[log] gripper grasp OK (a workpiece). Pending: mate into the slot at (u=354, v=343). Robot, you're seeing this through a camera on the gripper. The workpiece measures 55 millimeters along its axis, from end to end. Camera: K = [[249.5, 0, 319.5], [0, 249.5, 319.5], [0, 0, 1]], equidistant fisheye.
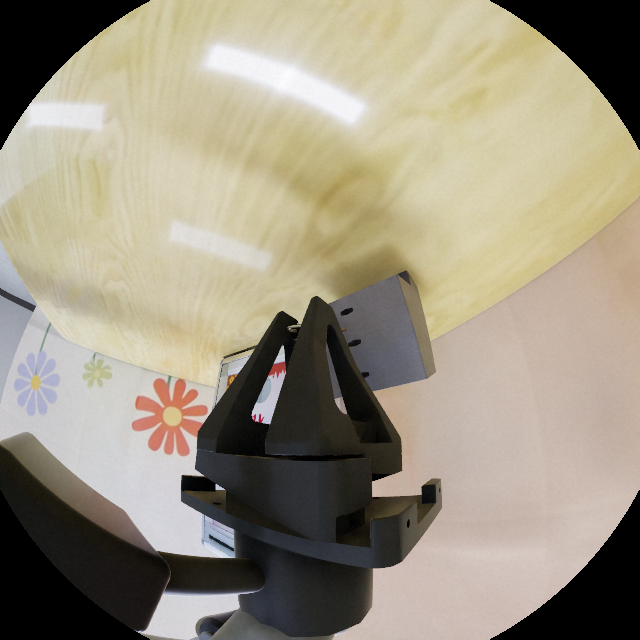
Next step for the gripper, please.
Swing the workpiece's tail end 3 degrees up in the image, pivoting on its leading end. Move the workpiece 8 mm down in the image and 3 mm closer to the camera. Then push it straight in.
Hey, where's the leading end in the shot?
(345, 330)
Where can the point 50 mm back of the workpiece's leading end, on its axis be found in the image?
(295, 330)
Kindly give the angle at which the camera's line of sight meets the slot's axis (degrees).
27 degrees
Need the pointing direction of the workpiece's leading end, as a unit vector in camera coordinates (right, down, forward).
[0.57, 0.03, 0.82]
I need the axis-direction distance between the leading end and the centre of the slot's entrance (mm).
8 mm
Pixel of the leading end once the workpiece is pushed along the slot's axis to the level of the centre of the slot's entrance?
(351, 330)
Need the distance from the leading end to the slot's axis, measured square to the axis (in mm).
9 mm
